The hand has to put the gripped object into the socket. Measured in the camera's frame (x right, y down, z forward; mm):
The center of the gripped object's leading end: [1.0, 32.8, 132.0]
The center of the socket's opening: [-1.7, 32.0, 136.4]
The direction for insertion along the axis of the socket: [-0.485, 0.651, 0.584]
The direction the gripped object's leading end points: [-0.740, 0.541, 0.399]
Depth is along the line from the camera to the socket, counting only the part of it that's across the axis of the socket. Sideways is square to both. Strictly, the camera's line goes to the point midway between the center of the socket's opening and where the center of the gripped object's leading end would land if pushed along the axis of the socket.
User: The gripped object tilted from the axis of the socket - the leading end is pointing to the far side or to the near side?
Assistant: Near side
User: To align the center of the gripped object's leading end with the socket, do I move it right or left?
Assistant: Left
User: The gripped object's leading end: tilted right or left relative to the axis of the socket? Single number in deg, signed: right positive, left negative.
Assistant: -13
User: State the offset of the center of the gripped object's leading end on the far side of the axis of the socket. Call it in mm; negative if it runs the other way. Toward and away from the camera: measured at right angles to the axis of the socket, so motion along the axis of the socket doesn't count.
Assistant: -2
